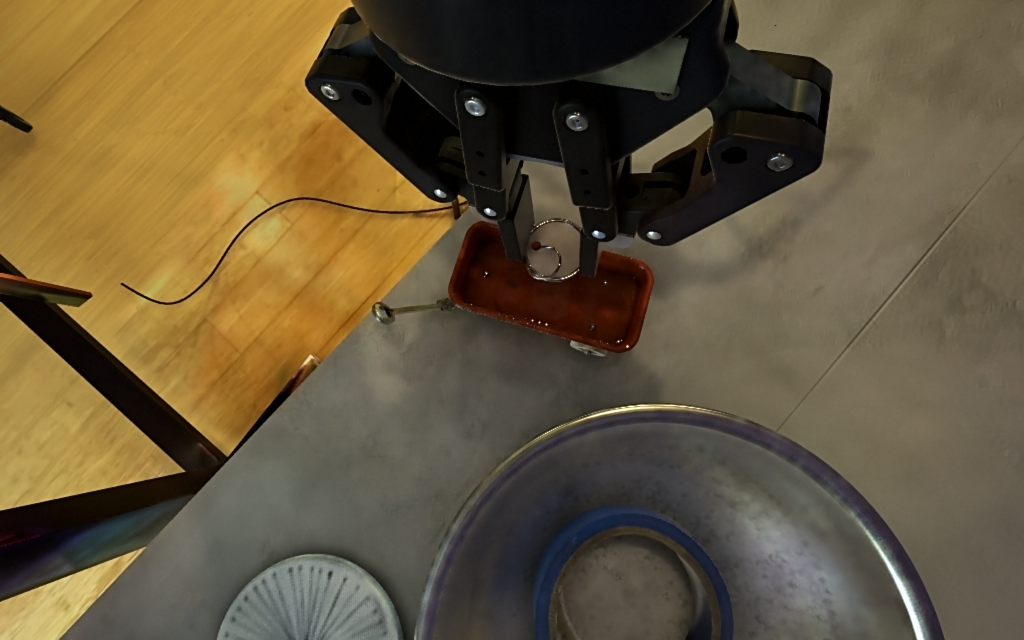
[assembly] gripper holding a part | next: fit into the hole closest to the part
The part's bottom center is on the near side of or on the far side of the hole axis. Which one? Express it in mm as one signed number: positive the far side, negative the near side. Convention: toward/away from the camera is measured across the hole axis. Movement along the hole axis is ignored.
+7.9
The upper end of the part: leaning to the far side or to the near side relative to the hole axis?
far side
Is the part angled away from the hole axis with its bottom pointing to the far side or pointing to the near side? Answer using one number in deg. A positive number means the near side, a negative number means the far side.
+7.1
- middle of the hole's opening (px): (549, 283)
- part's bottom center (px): (553, 251)
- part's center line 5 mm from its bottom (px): (553, 246)
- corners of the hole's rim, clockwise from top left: (474, 221), (652, 267), (630, 350), (449, 298)
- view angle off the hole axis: 14.3°
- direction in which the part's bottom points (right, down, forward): [0.12, 0.29, 0.95]
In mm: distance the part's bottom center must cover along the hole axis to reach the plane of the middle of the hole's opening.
Unclear when looking along the axis: about 23 to 48 mm. A look from the side would settle it.
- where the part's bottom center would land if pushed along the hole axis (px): (553, 268)
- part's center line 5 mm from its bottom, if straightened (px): (554, 248)
